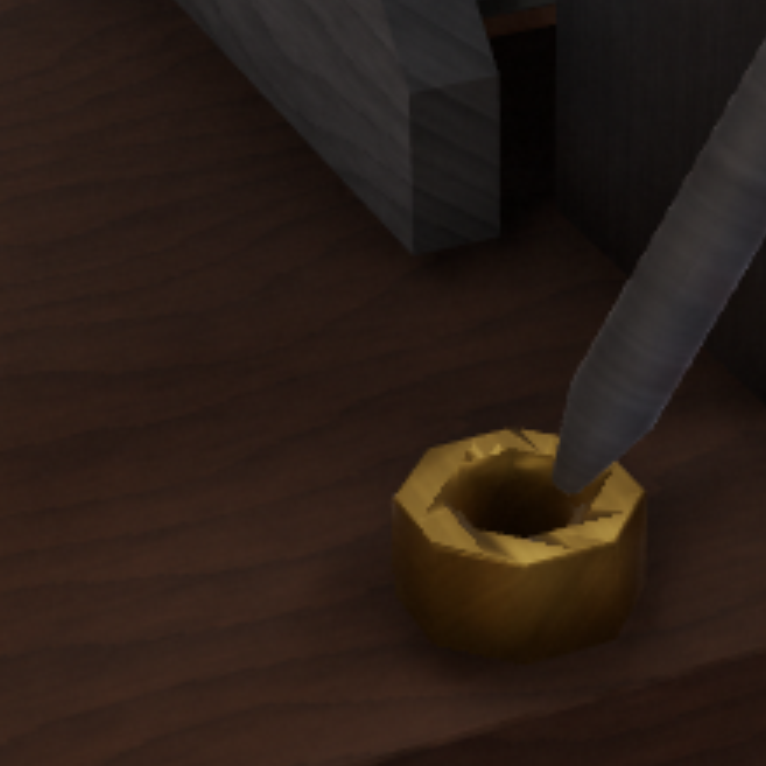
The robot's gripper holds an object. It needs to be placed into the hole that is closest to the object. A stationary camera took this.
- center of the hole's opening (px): [518, 492]
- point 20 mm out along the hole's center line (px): [517, 231]
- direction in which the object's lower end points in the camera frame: [-0.39, 0.78, 0.48]
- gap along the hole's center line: 3 mm
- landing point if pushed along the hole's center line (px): [563, 523]
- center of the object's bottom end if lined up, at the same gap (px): [518, 456]
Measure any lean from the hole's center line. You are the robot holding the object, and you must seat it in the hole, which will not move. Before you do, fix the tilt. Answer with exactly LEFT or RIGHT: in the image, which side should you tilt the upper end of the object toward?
LEFT
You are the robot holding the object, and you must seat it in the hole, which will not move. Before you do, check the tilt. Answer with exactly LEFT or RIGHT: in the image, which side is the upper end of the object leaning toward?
RIGHT
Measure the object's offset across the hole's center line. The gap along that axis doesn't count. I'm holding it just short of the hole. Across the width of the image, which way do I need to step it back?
To the left.
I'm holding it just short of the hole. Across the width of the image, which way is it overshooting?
To the right.
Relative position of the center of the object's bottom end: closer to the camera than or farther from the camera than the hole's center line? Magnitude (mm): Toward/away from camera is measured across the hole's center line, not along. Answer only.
closer, 4 mm
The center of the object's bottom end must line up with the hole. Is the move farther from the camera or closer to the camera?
farther
